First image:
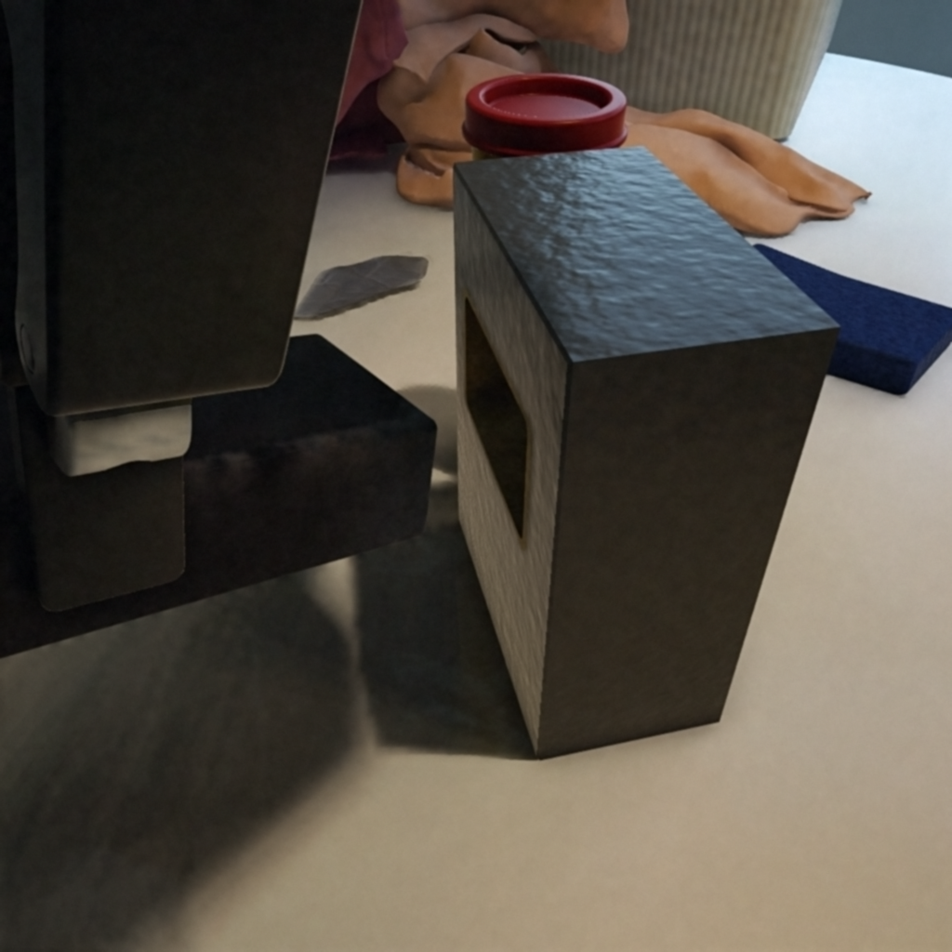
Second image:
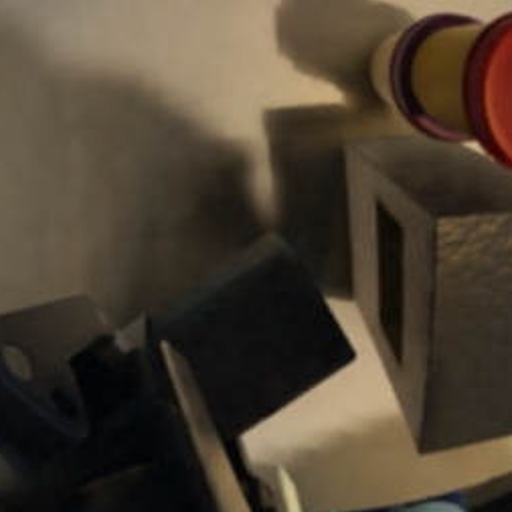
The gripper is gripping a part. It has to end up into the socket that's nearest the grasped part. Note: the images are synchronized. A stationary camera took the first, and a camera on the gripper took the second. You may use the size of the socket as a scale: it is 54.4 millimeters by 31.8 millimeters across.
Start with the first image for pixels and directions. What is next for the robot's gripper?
Swing the part's tail end 2.8° toward the top of the picture and 25.1° to the far side, pivoting on its leading end. Twist it 6.3° clockwise, as seen from its tail end. Then guide it straight in.

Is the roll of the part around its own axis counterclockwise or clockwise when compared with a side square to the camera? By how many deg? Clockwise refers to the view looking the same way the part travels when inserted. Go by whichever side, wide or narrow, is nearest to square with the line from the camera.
clockwise, 31.3°

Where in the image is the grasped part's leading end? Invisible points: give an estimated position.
[373, 428]

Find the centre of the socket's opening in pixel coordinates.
[492, 411]

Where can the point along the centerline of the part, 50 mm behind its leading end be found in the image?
[143, 474]

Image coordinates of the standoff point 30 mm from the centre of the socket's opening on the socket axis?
[360, 430]

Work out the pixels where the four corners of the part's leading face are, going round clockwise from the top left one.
[322, 330], [443, 421], [428, 537], [317, 434]

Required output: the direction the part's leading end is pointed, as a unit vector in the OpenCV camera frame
[0.80, -0.20, 0.57]

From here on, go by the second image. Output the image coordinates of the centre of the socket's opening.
[389, 282]

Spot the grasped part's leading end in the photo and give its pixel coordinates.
[316, 292]

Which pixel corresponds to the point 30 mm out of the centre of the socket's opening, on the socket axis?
[309, 293]

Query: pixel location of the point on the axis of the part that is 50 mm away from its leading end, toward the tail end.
[201, 369]

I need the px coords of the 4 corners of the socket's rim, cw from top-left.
[376, 198], [403, 228], [401, 367], [379, 322]

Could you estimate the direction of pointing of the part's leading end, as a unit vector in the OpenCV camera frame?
[0.83, -0.55, -0.05]

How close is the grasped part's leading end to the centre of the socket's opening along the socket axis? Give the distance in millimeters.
27.1 mm

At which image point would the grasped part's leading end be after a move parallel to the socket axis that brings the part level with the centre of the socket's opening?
[389, 282]

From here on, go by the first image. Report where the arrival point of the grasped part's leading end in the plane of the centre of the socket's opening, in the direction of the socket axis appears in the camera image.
[492, 412]
